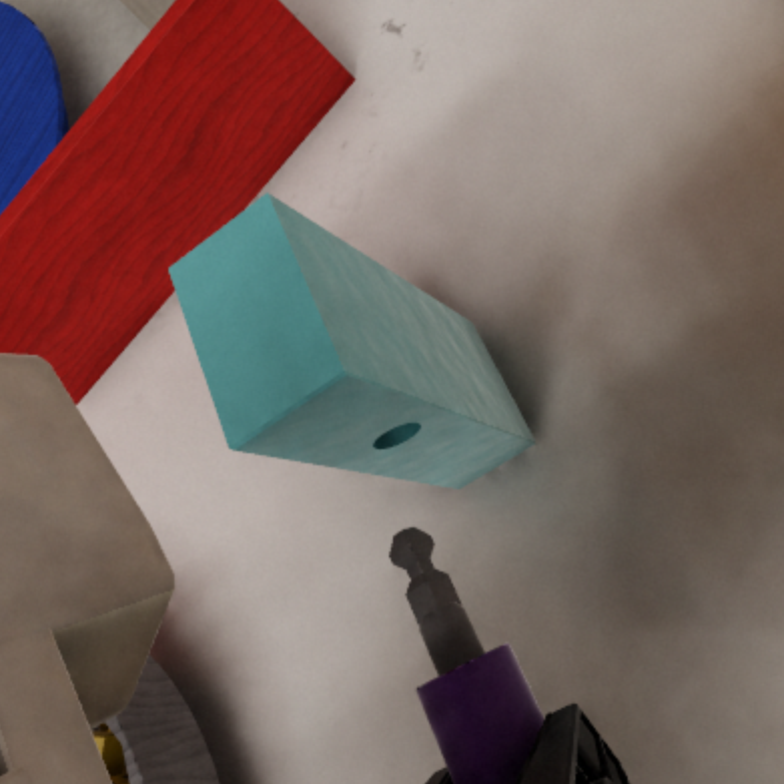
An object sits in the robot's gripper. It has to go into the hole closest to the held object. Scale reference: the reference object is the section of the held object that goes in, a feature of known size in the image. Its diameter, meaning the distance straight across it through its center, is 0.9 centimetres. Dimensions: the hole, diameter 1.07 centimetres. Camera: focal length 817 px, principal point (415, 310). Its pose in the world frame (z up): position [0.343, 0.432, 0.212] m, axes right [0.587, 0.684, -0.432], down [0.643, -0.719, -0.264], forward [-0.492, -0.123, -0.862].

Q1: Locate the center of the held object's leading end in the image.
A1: (403, 530)

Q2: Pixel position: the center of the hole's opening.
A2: (397, 436)

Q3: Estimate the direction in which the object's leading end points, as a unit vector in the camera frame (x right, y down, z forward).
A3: [-0.41, -0.82, 0.39]

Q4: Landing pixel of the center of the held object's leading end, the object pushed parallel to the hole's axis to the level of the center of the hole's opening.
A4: (363, 436)

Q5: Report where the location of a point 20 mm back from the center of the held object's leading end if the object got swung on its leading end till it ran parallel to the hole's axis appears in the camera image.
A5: (448, 636)

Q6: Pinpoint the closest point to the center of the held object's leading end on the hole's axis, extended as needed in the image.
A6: (437, 526)

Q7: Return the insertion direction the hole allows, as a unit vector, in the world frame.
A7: [-0.97, 0.25, 0.00]

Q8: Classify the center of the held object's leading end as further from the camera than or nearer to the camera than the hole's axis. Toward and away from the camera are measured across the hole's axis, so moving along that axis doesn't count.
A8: Nearer

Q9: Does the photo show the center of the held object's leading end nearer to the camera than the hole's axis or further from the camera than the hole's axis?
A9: Nearer

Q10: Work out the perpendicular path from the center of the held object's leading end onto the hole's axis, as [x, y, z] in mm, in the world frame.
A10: [0.6, 2.5, -10.1]

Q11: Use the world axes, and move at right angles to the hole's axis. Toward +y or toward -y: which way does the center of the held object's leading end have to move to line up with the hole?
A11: +y

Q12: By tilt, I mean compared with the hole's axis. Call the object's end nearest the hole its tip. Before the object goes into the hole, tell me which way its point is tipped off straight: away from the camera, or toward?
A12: Toward

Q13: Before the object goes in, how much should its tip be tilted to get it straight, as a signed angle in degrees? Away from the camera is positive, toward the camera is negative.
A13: +3.4°

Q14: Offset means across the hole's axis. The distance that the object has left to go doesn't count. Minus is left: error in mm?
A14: -6.2 mm

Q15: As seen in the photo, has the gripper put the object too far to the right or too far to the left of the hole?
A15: It has put it too far to the left.
